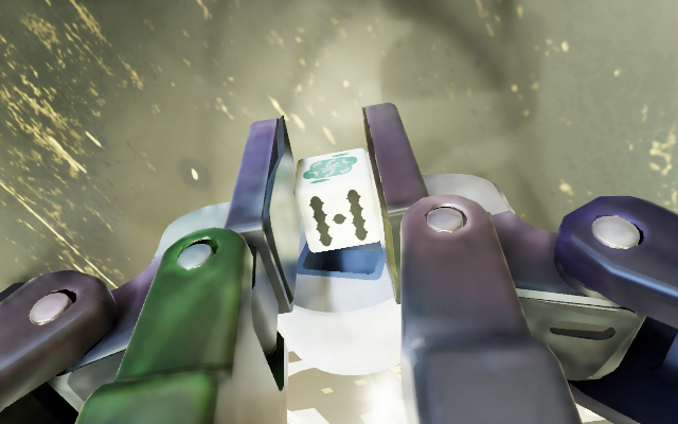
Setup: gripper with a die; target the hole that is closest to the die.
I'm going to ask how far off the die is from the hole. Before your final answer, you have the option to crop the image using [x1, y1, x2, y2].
[260, 130, 430, 300]
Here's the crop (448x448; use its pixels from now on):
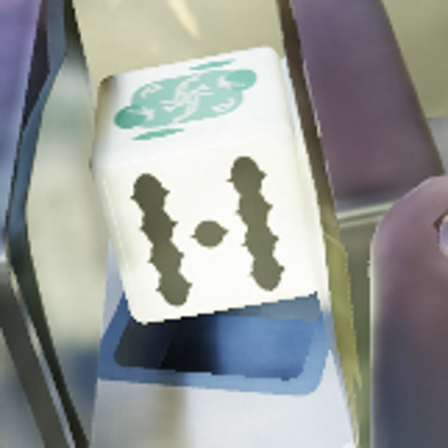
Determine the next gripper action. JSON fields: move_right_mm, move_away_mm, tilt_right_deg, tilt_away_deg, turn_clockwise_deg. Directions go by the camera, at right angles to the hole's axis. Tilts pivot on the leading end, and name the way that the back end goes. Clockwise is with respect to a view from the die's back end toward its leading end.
{"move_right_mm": -0.5, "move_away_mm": 0.2, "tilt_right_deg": 1, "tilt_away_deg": -5, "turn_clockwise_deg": 18}
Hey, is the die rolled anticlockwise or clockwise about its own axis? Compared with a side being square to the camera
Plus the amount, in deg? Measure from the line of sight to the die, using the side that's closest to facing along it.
4.4° clockwise
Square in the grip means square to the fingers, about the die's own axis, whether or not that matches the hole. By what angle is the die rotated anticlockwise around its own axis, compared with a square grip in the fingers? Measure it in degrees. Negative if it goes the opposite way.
1.0
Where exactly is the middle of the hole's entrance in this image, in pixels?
(227, 304)
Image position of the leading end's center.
(224, 260)
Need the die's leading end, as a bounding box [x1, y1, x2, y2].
[133, 197, 325, 331]
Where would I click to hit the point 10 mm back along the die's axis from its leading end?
(203, 161)
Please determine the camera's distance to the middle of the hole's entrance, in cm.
10.9 cm
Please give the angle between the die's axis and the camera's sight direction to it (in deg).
56.4
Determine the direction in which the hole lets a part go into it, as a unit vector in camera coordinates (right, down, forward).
[0.16, 0.79, 0.60]
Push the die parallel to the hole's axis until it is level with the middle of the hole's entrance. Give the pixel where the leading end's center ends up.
(233, 305)
